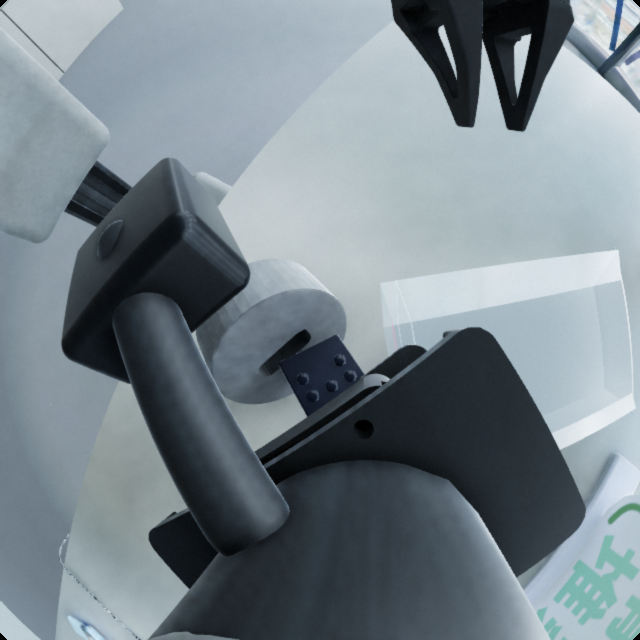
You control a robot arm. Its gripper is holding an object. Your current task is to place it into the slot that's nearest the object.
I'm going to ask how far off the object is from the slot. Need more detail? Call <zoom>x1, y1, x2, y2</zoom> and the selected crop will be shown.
<zoom>210, 300, 350, 440</zoom>
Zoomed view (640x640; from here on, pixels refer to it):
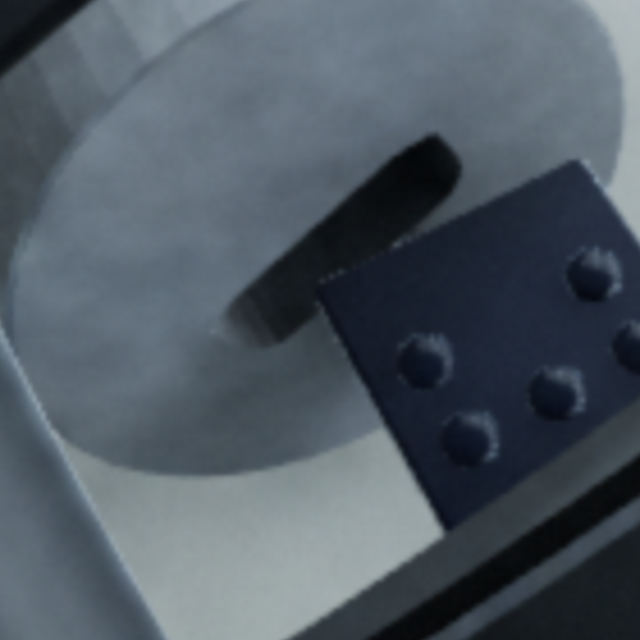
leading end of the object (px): x=450, y=234
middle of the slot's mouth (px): x=341, y=248
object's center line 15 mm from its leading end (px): x=507, y=328
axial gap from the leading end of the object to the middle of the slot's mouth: 0.009 m
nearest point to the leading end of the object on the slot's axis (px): x=373, y=296
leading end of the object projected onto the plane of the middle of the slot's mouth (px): x=415, y=188
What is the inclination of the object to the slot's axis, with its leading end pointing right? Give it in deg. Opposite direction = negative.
5
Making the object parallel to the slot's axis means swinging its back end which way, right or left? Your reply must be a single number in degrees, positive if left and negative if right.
-5
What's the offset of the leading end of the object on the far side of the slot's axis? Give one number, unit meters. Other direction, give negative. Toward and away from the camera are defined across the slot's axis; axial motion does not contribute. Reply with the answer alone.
-0.001
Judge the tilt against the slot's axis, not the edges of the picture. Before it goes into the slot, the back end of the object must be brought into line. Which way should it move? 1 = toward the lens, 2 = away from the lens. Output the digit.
1
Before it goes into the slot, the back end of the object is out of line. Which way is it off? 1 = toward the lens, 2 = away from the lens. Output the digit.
2
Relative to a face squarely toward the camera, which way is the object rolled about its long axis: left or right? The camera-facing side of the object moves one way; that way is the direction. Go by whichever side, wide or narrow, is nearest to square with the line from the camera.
right
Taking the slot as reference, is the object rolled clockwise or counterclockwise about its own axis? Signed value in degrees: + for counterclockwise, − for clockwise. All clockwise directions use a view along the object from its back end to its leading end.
-21
